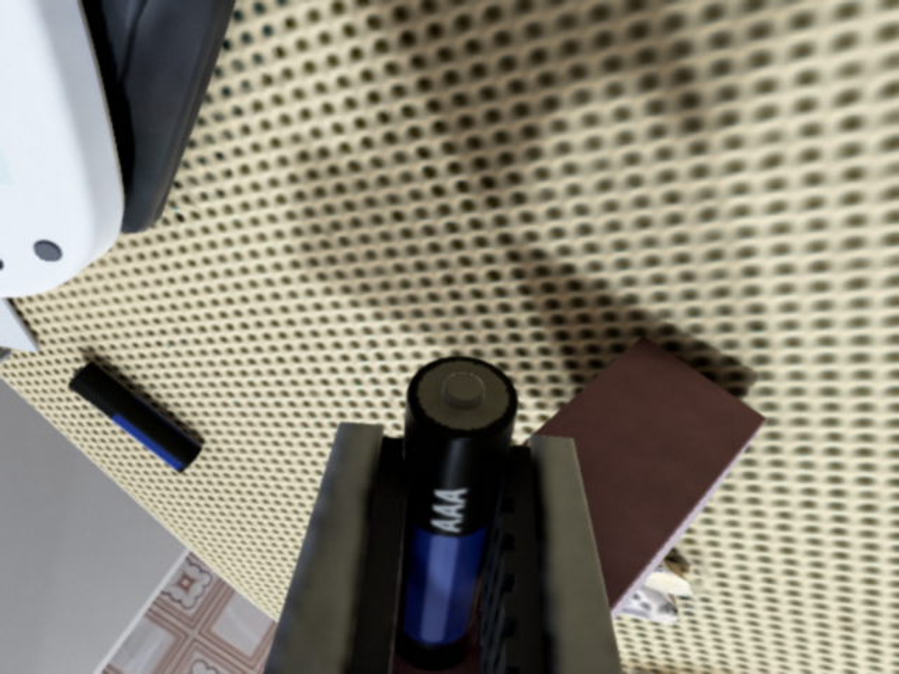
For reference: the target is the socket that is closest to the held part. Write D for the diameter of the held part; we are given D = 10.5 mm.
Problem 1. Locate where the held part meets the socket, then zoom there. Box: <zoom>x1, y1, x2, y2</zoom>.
<zoom>270, 324, 620, 674</zoom>
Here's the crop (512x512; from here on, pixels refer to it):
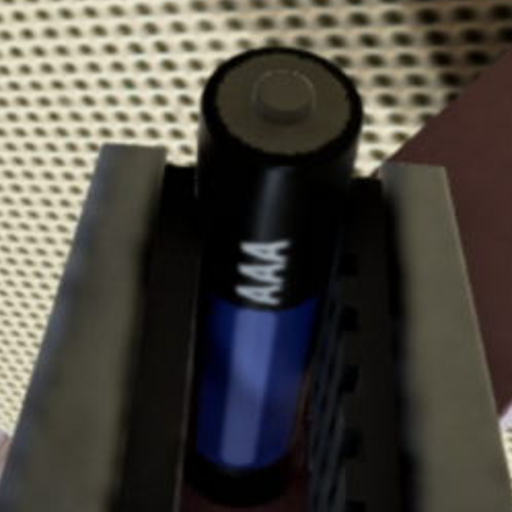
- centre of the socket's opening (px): [238, 438]
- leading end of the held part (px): [240, 422]
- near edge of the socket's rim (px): [219, 504]
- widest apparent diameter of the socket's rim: 138 px
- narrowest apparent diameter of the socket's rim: 131 px
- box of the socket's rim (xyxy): [170, 374, 306, 507]
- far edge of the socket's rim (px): [256, 377]
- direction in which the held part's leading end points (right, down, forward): [-0.08, 0.72, 0.69]
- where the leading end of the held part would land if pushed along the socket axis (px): [236, 436]
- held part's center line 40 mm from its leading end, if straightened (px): [317, 158]

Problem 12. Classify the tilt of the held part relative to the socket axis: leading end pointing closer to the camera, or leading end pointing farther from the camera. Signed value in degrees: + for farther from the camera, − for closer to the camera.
-1

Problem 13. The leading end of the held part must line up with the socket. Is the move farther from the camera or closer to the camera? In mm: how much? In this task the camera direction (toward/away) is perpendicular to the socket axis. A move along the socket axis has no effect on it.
0 mm
